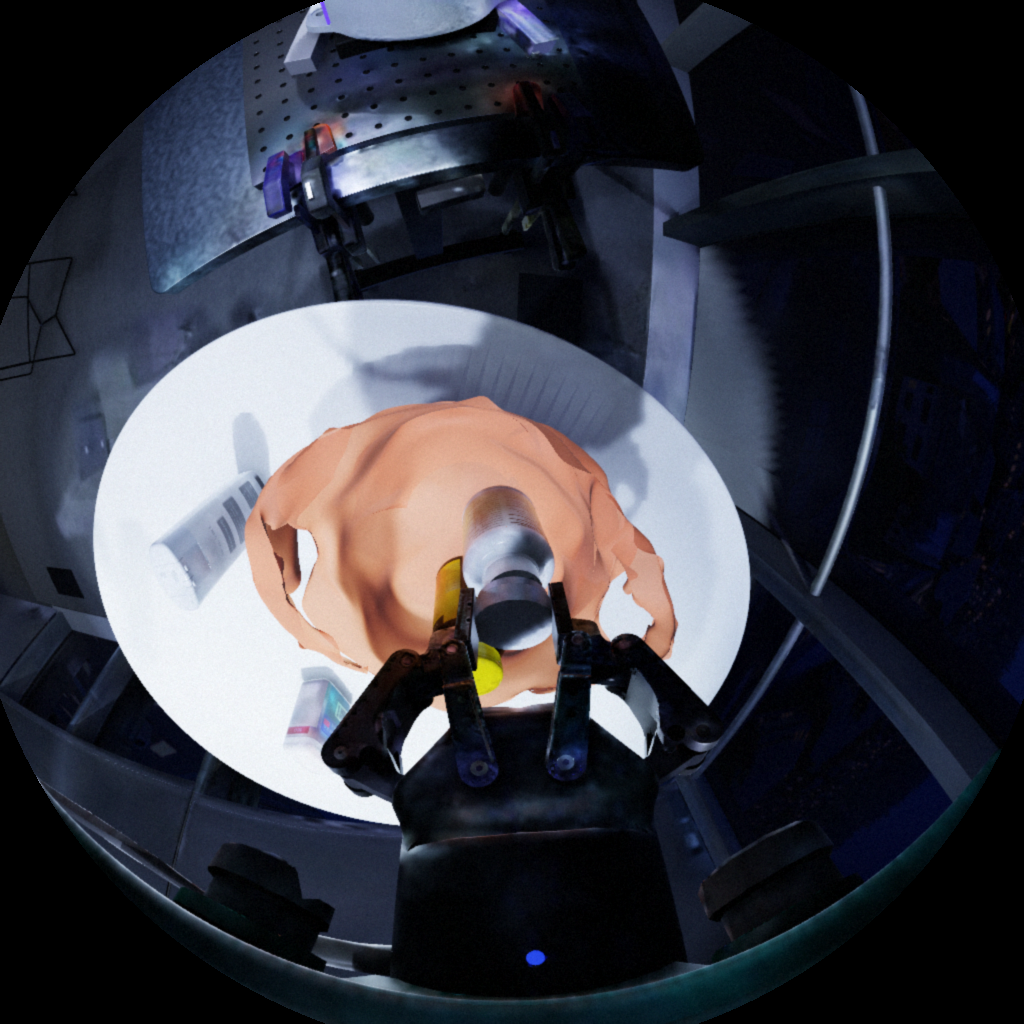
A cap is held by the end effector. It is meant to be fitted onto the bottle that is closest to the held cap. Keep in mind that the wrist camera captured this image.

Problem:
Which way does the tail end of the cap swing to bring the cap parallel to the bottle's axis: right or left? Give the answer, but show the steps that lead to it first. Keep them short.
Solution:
Leading end at [512, 602]
10 mm back along its center line: [513, 617]
If it were straight, that would be at [515, 614]
The difference has a component of 2.0 px left
At about 2.04 px/mm, that's 2.0 / 2.04 = 1.0 mm
Its tail end leans asin(1.0 / 10) = 6° that way, so its leading end points right
Answer: right
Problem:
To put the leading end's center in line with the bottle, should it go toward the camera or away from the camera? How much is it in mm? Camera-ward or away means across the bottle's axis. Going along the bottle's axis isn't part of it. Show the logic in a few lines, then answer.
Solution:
Leading end at [512, 602], bottle at [514, 593]
Gap along the axis ≈ 14.0 mm
Pushed straight on, it lands at [509, 585]
Its miss has a component of 8.8 px toward the camera
Scale that way ≈ 1.43 px/mm
Offset = 8.8 / 1.43 = 6.2 mm
Answer: 6.2 mm away
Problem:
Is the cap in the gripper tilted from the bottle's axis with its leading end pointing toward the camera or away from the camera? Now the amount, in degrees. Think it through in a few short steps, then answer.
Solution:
If it were straight, the cap would be seen about 40° from end-on
It's seen about 48° from end-on
Its tail end leans 48 - 40 = 8° away from the camera, so its leading end points toward the camera
Answer: 8° toward
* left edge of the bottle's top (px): [485, 599]
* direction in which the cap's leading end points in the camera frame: [-0.04, -0.56, 0.83]
